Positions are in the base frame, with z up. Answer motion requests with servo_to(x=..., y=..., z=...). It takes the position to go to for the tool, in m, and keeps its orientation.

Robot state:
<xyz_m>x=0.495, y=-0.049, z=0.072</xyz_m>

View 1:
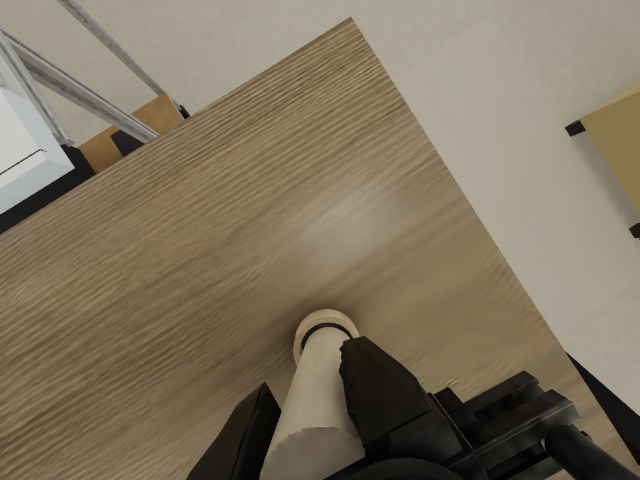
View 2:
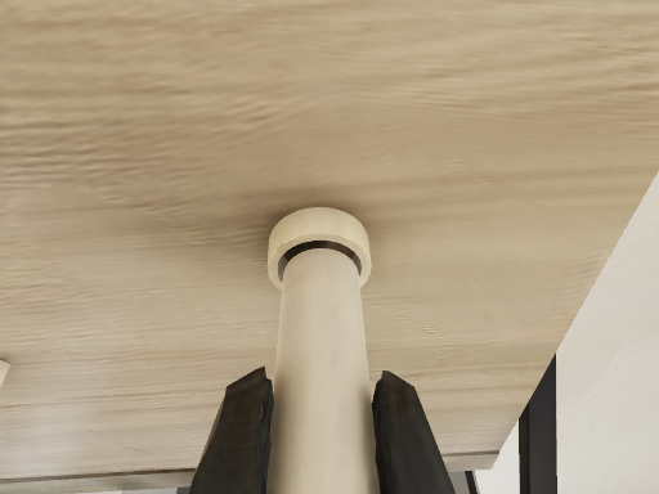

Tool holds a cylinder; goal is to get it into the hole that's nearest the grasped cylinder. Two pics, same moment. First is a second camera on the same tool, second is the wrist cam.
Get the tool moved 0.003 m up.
servo_to(x=0.495, y=-0.049, z=0.075)
